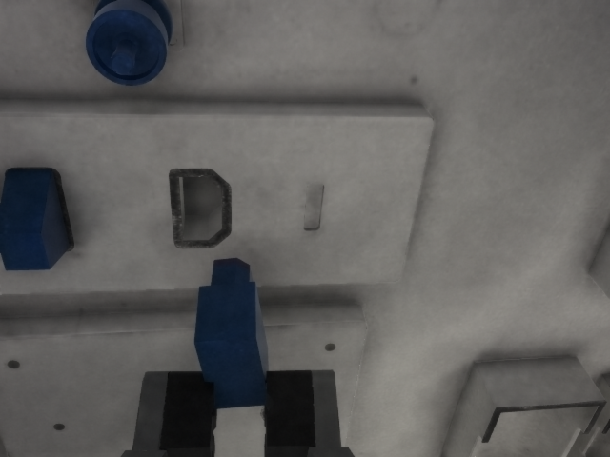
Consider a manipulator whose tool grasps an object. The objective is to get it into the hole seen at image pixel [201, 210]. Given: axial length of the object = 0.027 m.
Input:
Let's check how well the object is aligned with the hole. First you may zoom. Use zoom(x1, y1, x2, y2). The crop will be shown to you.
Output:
zoom(70, 70, 420, 420)
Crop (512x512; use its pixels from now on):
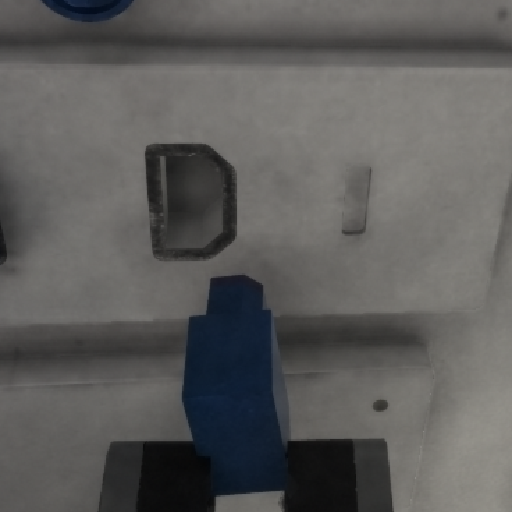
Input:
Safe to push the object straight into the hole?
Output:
No. Tilt the object's rear end 5° right, pivoting on its leading end. Move the object 8.2 mm left and 13.3 mm toward the camera. Then push it straight in.
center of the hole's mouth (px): (192, 205)
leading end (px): (244, 316)
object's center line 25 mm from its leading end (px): (235, 435)
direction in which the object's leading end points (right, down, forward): [-0.04, -0.59, 0.81]
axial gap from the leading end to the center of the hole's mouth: 13.2 mm
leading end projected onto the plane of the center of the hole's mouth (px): (241, 267)
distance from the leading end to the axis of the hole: 15.6 mm
